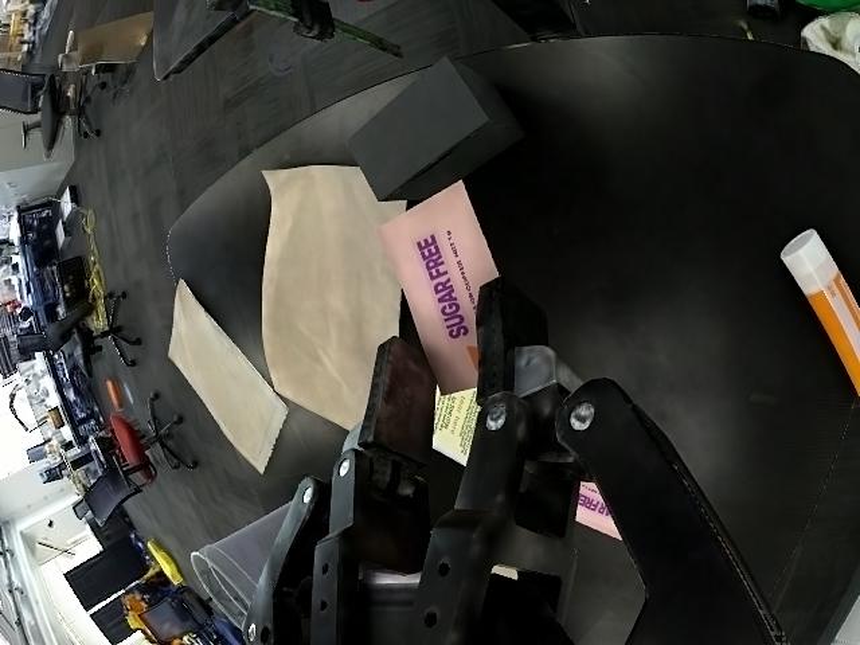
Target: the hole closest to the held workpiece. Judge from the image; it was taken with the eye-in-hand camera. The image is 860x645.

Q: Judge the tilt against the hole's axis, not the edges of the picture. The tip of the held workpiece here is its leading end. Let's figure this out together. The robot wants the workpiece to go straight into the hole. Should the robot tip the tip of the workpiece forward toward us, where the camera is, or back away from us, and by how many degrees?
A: Forward toward us, 2.0 degrees.
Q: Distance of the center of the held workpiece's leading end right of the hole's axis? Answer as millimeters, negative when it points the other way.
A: -12.3
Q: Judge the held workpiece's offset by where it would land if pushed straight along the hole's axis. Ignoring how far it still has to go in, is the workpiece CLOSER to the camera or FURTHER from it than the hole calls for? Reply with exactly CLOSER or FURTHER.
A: CLOSER
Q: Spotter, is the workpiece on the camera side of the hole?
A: Yes
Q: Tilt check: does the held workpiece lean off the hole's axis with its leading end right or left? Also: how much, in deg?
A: right, 7.4°
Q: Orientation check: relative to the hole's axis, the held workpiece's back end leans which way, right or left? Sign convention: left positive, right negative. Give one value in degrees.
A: 7.4
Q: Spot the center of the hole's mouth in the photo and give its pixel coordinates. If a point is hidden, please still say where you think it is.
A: (435, 164)
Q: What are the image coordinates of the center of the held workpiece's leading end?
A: (417, 204)
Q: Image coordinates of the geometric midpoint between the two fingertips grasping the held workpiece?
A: (456, 327)
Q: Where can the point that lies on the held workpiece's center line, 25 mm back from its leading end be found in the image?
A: (445, 277)
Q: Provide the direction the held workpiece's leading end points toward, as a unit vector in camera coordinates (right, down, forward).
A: [-0.35, -0.94, 0.02]
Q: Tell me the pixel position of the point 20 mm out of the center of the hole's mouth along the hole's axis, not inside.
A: (460, 208)
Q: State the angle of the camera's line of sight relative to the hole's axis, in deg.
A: 72.2°
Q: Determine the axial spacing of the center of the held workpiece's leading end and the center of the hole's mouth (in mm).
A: 17.1 mm
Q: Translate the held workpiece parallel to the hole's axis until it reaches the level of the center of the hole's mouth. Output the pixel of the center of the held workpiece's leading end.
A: (392, 160)
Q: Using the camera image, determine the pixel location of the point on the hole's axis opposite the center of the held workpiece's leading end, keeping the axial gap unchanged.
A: (456, 201)
